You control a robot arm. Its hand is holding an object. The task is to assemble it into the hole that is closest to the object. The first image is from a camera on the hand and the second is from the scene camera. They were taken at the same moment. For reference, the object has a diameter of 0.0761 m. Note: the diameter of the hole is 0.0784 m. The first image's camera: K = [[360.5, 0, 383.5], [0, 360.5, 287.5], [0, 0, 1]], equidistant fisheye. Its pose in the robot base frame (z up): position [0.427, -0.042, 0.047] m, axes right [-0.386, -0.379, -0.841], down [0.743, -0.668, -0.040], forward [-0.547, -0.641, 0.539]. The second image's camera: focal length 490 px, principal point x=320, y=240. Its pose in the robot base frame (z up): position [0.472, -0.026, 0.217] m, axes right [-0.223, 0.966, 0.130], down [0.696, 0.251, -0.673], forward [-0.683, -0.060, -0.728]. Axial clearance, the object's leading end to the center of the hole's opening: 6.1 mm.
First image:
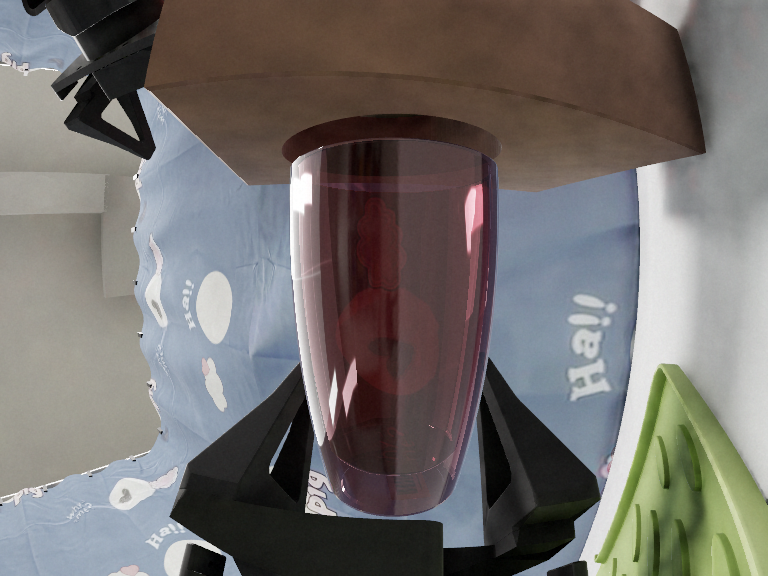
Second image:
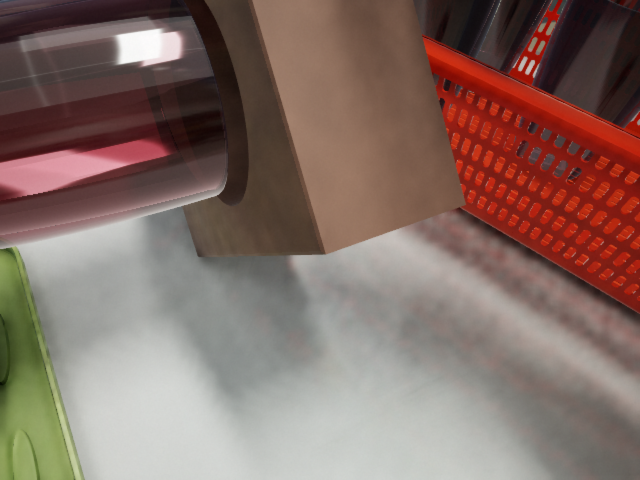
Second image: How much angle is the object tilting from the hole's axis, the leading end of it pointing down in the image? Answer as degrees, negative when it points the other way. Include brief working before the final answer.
Leading end at x=184, y=95
50 mm back along its center line: x=35, y=126
If it were straight, that would be at x=33, y=121
The difference has a component of 5.0 px down in the image
At about 3.3 px/mm, that's 5.0 / 3.3 = 1.5 mm
Its back end leans asin(1.5 / 50) = 2° that way, so its leading end points up in the image
Answer: -2
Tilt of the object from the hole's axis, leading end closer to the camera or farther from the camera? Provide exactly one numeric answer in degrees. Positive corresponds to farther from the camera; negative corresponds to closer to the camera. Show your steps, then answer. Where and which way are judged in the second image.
If it were straight, the object would be seen about 76° from end-on
It's seen about 74° from end-on
Its back end leans 76 - 74 = 2° closer to the camera, so its leading end points farther from the camera
Answer: +2
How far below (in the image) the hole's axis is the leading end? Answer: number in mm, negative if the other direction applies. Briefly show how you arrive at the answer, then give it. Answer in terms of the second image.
Leading end at x=184, y=95, hole at x=204, y=103
Gap along the axis ≈ 6.1 mm
Pushed straight in, it lands at x=199, y=93
Its miss has a component of 11.3 px up in the image
Scale that way ≈ 2.83 px/mm
Offset = 11.3 / 2.83 = 4.0 mm
Answer: -4.0
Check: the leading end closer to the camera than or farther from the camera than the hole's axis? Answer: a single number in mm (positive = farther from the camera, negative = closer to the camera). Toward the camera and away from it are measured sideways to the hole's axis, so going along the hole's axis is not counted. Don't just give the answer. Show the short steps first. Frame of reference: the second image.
The second image: leading end at x=184, y=95, hole at x=204, y=103
The first image: leading end at x=394, y=172, hole at x=391, y=153
Let g be the gap along the axis, d the offset away from the second image's camera, and s the offset downward in the second image
s ≈ -4.0 mm
In the second image it looks 6.6 mm out along the axis: 0.96 g + 0.28 d = 6.6
In the first image it looks 0.7 mm across the axis (right is positive): 0.9 d + 0.43 s = 0.7
Solving: g = 6.1 mm, d = 2.7 mm
Answer: +2.7
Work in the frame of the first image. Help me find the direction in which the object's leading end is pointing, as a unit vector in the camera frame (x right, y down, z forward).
[0.00, -1.00, -0.06]
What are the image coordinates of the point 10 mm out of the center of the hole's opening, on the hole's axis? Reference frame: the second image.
x=178, y=108
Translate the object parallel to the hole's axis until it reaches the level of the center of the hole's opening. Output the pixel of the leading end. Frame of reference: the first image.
x=393, y=157
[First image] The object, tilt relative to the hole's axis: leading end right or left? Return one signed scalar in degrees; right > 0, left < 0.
+1
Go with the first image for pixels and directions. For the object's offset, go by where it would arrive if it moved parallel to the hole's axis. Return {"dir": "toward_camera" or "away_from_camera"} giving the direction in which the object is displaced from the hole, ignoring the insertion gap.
{"dir": "away_from_camera"}
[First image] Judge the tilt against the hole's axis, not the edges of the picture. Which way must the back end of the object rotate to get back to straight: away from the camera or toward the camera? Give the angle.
Away from the camera, 2°
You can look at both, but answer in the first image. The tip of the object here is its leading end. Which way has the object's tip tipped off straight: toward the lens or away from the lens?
Away from the lens, by 2°.
